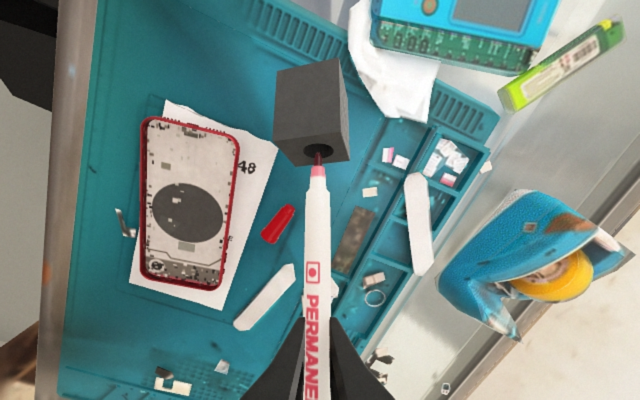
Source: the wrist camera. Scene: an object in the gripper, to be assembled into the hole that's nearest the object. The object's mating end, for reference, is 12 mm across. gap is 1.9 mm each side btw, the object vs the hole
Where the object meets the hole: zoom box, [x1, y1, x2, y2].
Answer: [270, 110, 390, 230]
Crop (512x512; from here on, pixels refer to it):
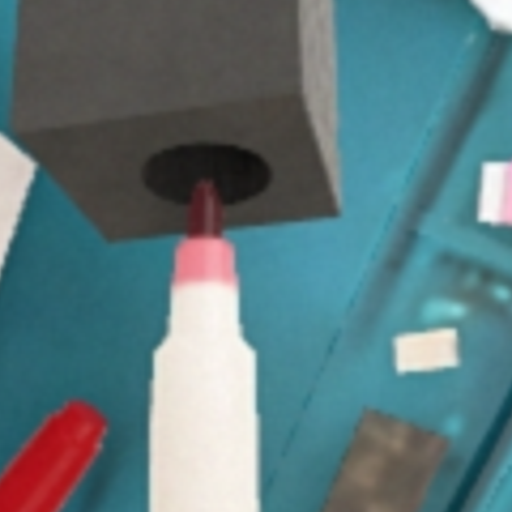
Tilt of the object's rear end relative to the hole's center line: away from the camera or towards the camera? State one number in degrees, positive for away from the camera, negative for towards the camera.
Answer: 4
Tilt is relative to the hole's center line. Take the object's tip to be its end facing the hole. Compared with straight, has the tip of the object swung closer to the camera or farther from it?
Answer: closer
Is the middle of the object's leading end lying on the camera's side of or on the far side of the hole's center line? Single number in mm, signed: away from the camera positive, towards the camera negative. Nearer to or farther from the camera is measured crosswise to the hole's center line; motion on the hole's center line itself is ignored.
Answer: -0.4
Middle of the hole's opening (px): (206, 176)
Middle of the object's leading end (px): (205, 181)
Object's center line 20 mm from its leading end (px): (204, 341)
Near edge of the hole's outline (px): (206, 142)
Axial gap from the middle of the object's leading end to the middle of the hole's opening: 0.8 mm
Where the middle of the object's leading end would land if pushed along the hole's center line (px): (205, 175)
